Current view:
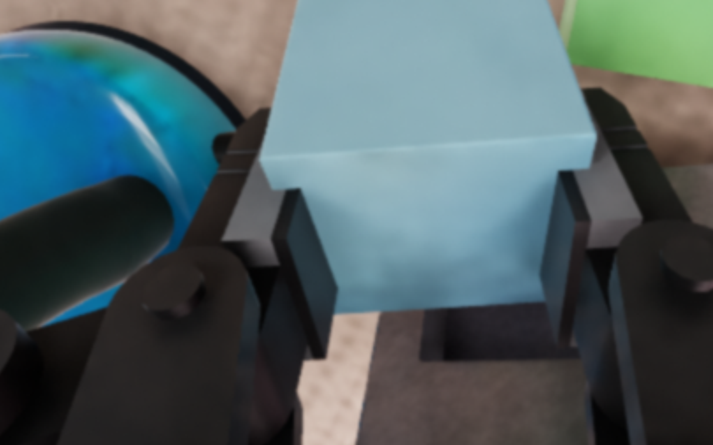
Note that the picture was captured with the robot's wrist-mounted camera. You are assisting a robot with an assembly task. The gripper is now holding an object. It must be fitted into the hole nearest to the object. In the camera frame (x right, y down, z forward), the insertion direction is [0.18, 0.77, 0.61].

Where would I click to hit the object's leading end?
(437, 217)
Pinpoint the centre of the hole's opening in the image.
(519, 275)
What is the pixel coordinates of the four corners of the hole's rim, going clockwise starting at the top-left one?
(434, 215), (601, 204), (637, 357), (418, 361)
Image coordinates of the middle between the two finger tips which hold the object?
(431, 138)
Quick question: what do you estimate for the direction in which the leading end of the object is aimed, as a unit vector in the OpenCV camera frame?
[0.05, 0.67, 0.74]
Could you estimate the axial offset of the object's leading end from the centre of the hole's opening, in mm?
22 mm
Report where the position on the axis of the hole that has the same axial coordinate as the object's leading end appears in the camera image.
(509, 197)
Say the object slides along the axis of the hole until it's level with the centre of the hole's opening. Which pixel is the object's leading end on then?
(456, 292)
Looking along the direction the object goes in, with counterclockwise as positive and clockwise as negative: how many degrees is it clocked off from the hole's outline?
6°
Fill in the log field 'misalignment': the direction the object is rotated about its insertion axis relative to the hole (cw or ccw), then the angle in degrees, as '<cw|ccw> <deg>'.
ccw 6
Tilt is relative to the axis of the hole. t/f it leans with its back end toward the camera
true
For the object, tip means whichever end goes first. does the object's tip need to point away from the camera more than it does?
no
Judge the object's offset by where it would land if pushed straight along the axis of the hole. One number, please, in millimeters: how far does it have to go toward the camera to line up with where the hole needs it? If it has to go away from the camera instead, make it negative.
-2 mm
